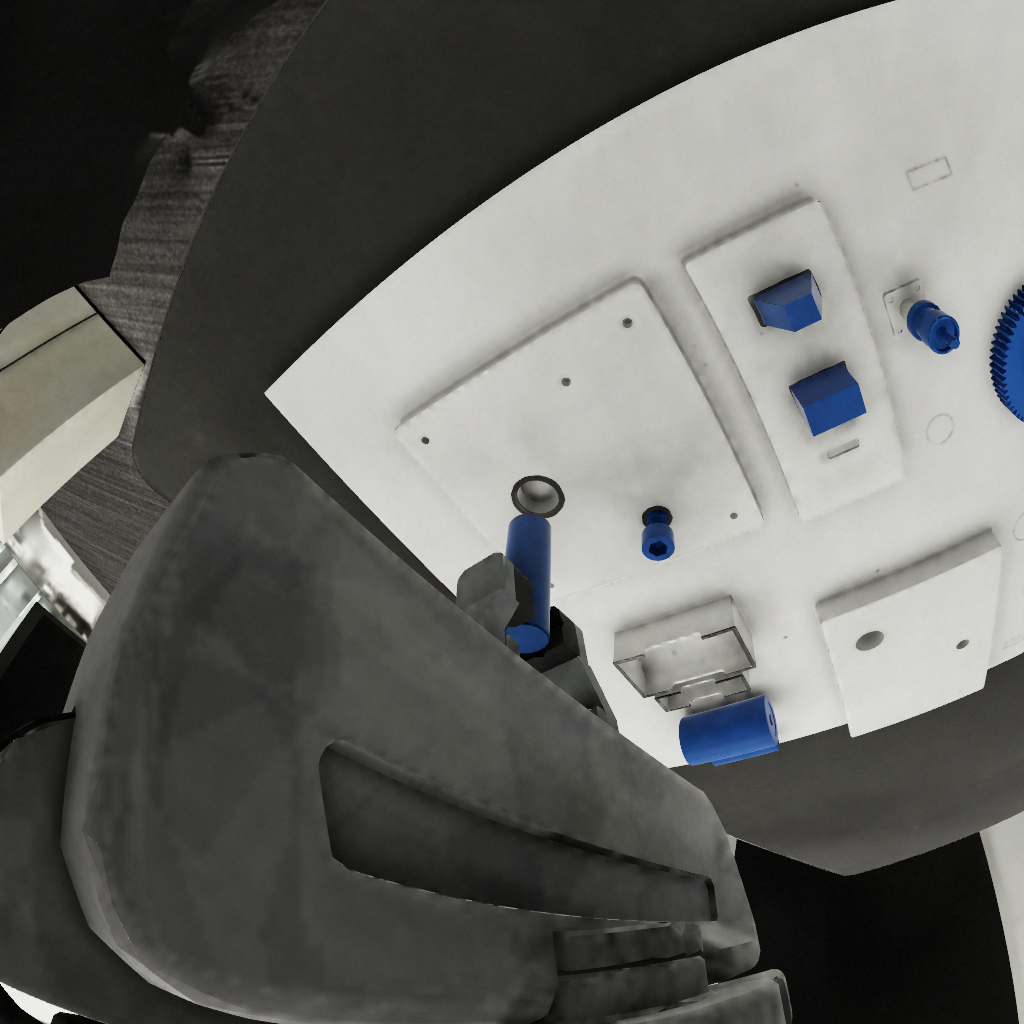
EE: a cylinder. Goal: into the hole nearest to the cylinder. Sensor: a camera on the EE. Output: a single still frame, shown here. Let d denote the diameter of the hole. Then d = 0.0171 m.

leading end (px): [529, 528]
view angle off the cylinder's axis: 42°
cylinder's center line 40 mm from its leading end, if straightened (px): [509, 610]
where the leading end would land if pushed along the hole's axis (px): [538, 494]

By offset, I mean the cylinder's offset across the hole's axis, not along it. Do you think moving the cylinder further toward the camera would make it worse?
Yes
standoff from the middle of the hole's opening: 21.5 mm
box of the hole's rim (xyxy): [516, 480, 558, 514]
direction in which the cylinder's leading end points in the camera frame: [0.06, -0.64, 0.77]
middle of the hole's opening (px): [537, 498]
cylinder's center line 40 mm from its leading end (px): [525, 613]
